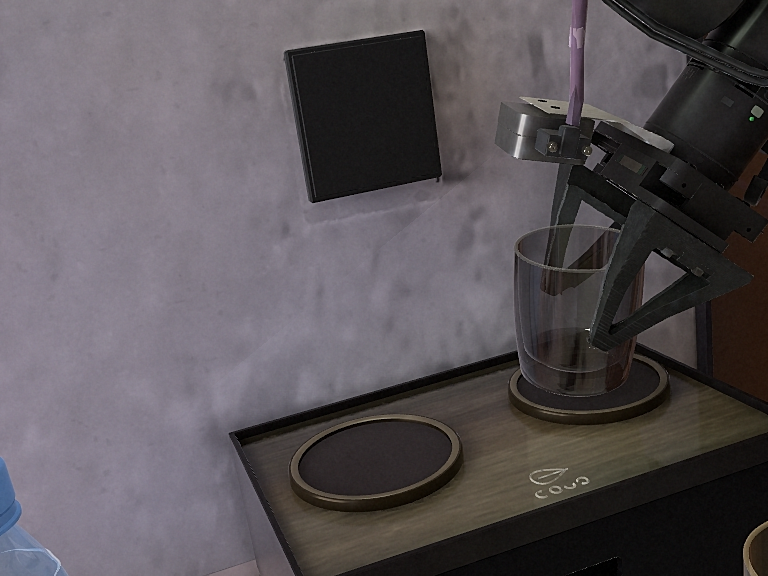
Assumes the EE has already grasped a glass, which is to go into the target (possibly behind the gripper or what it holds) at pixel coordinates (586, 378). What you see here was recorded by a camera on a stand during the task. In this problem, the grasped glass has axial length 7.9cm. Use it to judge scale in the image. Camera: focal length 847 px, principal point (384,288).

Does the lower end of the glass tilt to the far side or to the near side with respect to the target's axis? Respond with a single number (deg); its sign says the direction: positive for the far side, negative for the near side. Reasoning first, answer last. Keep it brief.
Lower end at (573,370)
50 mm back along its center line: (576,293)
If it were straight, that would be at (567,290)
The difference has a component of 2.8 px to the near side
At about 0.56 px/mm, that's 2.8 / 0.56 = 5.0 mm
Its top leans asin(5.0 / 50) = 6° that way, so its lower end points to the far side
Answer: +6
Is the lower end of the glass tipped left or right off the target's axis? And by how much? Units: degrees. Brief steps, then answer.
Lower end at (573,370)
50 mm back along its center line: (576,293)
If it were straight, that would be at (567,290)
The difference has a component of 9.4 px right
At about 1.8 px/mm, that's 9.4 / 1.8 = 5.2 mm
Its top leans asin(5.2 / 50) = 6° that way, so its lower end points left
Answer: left, 6 degrees
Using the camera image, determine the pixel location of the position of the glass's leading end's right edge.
(628,372)
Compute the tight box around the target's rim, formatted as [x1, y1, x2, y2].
[515, 351, 661, 410]
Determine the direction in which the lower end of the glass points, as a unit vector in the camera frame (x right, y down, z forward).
[0.06, 0.91, 0.40]
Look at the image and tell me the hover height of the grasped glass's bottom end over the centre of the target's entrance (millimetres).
6.3 mm
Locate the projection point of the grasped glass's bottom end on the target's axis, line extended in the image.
(585,368)
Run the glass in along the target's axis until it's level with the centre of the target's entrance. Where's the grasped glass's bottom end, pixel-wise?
(574,380)
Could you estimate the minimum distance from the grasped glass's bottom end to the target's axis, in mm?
7.4 mm
